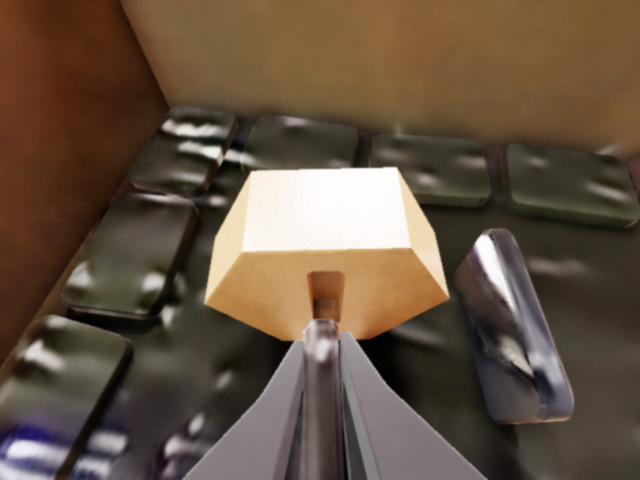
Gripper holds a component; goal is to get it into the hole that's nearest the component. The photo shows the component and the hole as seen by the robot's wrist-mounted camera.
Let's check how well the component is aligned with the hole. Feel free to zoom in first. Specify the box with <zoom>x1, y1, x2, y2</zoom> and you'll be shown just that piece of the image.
<zoom>140, 120, 500, 480</zoom>
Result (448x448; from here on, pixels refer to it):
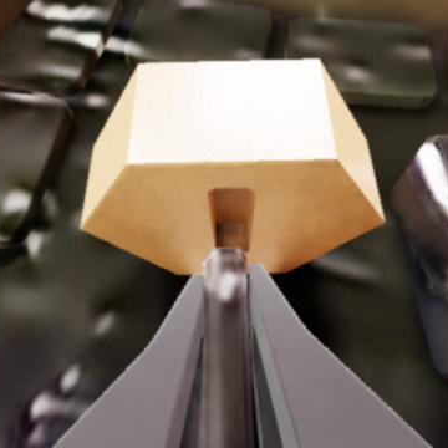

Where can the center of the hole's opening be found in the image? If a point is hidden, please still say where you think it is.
(232, 227)

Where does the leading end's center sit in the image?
(226, 260)

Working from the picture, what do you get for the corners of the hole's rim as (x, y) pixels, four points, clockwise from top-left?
(207, 188), (257, 187), (249, 253), (215, 254)

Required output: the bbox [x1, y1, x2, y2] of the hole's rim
[207, 187, 257, 254]

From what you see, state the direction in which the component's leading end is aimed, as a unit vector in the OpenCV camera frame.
[-0.02, -0.91, 0.41]

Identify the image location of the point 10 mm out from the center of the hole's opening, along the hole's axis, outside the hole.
(232, 255)

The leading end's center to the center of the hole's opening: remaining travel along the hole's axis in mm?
12.4 mm

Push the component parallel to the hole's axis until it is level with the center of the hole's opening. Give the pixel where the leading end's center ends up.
(225, 224)

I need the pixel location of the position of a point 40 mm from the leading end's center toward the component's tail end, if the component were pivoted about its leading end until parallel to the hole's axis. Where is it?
(229, 404)

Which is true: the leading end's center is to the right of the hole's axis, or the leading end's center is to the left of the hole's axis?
Left

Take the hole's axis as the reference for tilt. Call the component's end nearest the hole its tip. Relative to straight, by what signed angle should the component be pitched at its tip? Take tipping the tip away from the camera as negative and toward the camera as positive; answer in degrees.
-6.5°

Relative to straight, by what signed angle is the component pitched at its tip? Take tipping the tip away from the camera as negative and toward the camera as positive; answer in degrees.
+6.5°

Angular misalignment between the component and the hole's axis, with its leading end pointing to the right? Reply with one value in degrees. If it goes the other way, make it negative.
0.0

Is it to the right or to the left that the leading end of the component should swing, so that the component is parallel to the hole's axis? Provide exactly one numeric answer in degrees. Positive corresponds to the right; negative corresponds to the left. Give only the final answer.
0.0

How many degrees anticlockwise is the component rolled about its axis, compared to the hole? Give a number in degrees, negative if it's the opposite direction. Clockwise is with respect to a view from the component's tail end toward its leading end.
+0.3
